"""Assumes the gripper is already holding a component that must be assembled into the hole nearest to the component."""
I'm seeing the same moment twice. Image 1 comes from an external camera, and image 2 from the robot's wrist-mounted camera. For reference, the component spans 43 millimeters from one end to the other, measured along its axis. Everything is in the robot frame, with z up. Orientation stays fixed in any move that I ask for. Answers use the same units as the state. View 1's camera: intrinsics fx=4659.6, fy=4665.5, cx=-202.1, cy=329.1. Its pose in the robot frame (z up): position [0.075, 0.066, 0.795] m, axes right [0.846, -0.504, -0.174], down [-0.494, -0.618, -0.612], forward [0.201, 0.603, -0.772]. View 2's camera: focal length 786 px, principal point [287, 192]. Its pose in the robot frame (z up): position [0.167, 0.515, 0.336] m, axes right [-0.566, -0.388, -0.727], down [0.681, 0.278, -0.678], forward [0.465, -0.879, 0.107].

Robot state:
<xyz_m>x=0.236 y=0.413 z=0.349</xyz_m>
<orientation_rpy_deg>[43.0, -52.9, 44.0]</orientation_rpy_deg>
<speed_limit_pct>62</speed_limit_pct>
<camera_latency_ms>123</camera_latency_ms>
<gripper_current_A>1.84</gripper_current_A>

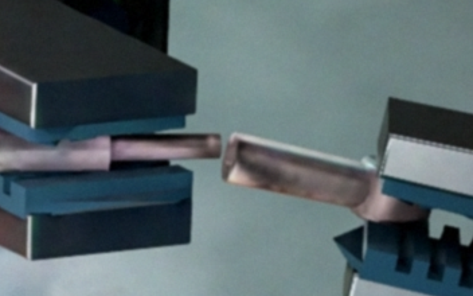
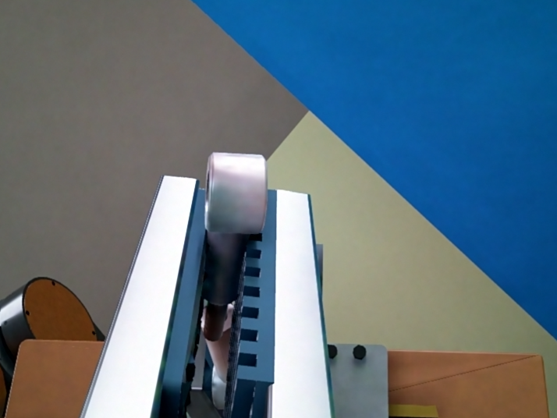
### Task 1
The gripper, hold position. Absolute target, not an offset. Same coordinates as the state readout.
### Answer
x=0.236 y=0.413 z=0.349
